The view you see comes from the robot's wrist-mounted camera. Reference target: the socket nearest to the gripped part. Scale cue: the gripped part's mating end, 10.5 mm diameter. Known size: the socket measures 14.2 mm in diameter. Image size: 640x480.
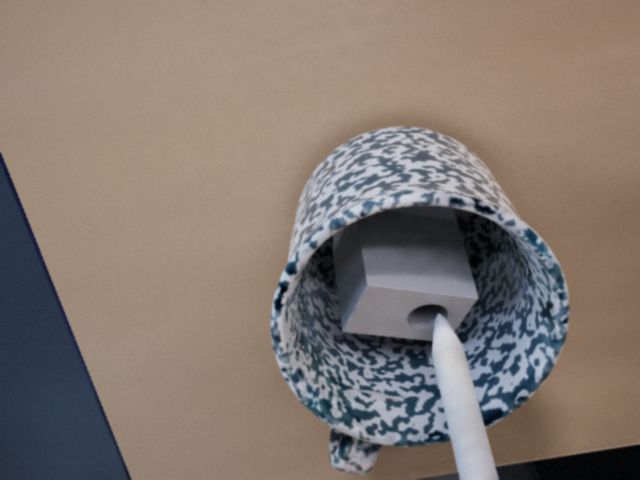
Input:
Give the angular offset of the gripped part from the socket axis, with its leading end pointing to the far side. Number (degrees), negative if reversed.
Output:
+6
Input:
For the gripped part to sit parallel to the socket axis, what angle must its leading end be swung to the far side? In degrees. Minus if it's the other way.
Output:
-6
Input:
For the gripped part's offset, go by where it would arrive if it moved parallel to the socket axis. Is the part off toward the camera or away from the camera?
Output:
toward the camera
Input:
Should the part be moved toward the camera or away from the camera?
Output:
away from the camera
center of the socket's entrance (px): (427, 316)
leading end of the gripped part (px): (438, 314)
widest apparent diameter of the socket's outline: 42 px
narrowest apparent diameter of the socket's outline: 24 px
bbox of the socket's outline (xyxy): [407, 304, 448, 329]
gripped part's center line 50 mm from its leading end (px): (470, 442)
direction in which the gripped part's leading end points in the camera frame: [-0.07, -0.68, 0.73]
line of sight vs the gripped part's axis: 50°
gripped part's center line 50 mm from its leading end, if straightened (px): (470, 450)
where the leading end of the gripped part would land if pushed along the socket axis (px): (438, 311)
